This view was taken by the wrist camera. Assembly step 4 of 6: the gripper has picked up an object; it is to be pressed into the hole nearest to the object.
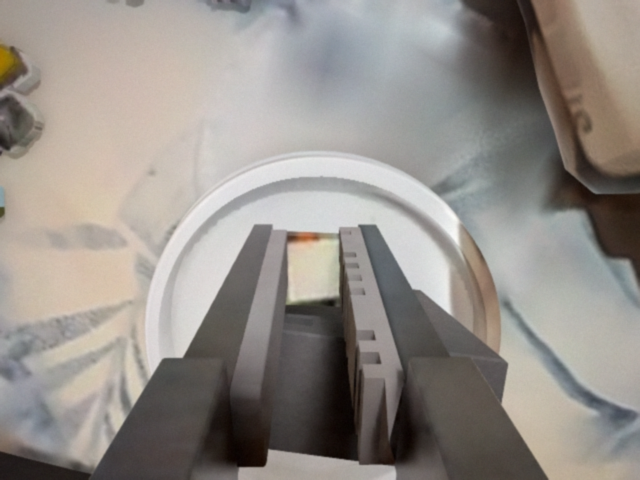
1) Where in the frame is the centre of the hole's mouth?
[281, 318]
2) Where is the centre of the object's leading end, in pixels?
[313, 301]
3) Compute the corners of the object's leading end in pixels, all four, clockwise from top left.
[285, 297], [341, 299], [342, 306], [284, 304]
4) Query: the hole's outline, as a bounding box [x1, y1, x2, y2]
[248, 311, 312, 326]
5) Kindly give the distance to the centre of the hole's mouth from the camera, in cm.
8.3 cm
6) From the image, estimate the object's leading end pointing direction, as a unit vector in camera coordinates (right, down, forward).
[-0.05, 0.97, 0.23]
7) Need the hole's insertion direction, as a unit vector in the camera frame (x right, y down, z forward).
[-0.13, 0.99, 0.07]
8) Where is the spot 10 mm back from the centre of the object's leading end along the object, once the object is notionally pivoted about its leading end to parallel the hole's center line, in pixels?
[319, 253]
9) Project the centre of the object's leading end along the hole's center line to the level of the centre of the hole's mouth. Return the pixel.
[311, 319]
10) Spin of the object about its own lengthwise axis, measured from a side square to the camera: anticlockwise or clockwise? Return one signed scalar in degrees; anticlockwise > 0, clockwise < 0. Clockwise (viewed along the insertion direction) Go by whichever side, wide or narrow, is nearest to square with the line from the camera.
1
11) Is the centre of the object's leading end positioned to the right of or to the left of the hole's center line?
right
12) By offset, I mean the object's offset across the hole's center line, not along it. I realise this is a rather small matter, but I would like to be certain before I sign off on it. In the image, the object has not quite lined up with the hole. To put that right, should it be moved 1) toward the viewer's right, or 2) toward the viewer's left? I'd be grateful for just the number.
2
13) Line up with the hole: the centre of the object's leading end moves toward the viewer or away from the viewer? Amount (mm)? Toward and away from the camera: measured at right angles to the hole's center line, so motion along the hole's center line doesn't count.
toward, 2.6 mm
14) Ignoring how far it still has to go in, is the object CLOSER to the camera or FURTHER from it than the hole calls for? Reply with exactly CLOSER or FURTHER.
FURTHER
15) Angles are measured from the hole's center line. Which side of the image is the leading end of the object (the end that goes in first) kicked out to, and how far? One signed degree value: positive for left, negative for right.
-5°
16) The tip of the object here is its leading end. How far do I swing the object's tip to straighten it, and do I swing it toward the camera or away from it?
9°, toward the camera
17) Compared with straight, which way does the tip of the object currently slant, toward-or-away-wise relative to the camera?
Away from the camera
